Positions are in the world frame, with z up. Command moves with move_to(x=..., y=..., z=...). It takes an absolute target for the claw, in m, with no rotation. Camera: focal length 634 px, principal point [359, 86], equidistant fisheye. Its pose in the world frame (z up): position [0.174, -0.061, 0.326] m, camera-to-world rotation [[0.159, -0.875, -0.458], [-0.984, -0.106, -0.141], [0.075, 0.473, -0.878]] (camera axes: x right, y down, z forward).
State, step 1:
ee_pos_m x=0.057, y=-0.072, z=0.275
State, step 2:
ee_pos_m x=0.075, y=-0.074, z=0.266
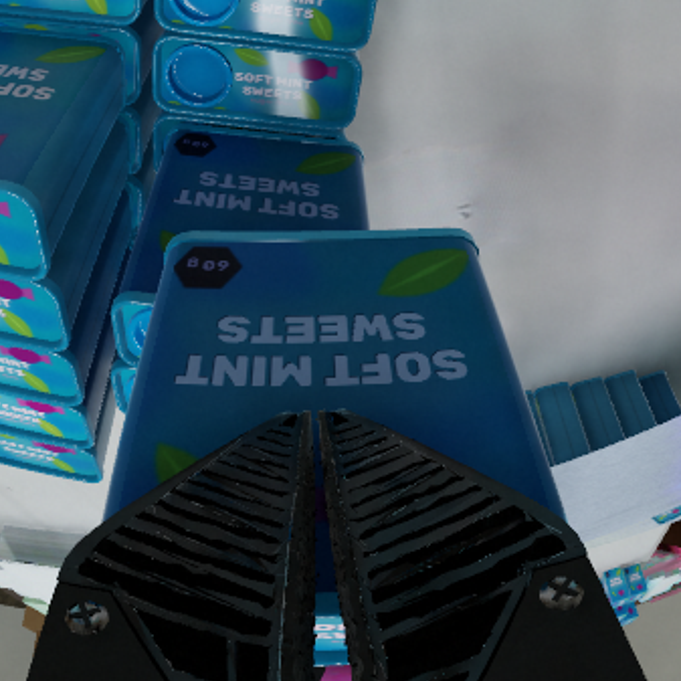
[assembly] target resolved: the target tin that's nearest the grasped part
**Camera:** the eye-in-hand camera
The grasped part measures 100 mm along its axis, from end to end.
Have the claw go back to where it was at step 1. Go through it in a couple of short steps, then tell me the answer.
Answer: Now at x=0.075, y=-0.074, z=0.266
Move by x=-0.018, y=0.002, z=0.009
x: 0.075 - 0.018 = 0.057
y: -0.074 + 0.002 = -0.072
z: 0.266 + 0.009 = 0.275
=> move_to(x=0.057, y=-0.072, z=0.275)
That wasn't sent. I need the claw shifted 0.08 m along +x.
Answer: move_to(x=0.155, y=-0.074, z=0.266)
